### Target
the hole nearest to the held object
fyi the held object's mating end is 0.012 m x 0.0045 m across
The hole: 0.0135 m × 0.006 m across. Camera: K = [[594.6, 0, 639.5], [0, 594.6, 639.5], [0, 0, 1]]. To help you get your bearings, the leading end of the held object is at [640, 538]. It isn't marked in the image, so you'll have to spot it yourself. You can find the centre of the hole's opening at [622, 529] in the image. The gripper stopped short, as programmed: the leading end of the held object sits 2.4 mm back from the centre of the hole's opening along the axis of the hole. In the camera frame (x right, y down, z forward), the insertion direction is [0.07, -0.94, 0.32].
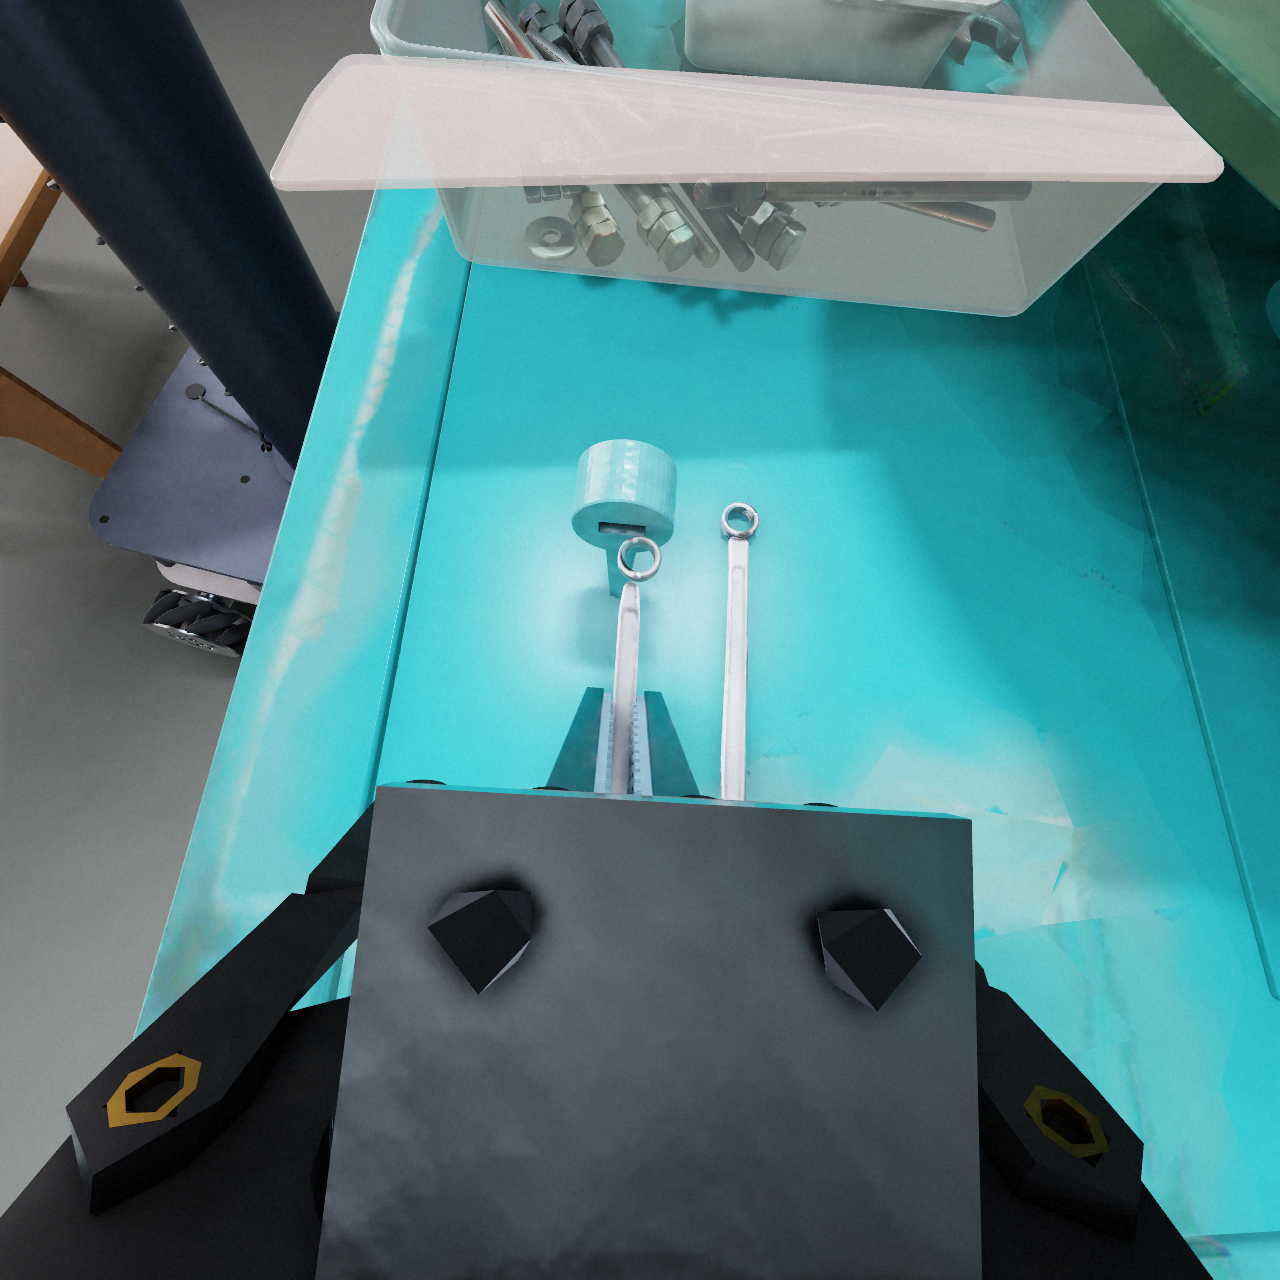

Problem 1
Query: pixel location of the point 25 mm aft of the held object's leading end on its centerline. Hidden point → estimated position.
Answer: [635, 625]
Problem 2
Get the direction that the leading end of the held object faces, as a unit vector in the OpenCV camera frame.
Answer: [0.06, -0.98, 0.19]
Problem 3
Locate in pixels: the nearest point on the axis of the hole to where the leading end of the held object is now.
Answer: [621, 536]
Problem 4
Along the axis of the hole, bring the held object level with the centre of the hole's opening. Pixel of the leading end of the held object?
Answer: [641, 530]
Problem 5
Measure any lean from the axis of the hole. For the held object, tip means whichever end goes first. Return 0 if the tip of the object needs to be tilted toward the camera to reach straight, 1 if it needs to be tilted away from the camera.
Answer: 1
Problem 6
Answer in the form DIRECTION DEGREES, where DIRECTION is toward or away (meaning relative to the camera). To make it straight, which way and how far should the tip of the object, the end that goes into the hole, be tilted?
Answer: away 8
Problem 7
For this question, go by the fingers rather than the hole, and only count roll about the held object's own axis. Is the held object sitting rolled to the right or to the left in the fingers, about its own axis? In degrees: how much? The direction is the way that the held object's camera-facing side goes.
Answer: 1° right
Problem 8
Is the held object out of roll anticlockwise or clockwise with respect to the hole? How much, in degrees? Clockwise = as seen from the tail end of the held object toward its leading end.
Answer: 1° clockwise
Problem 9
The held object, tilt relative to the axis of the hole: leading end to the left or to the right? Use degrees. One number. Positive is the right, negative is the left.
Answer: -1
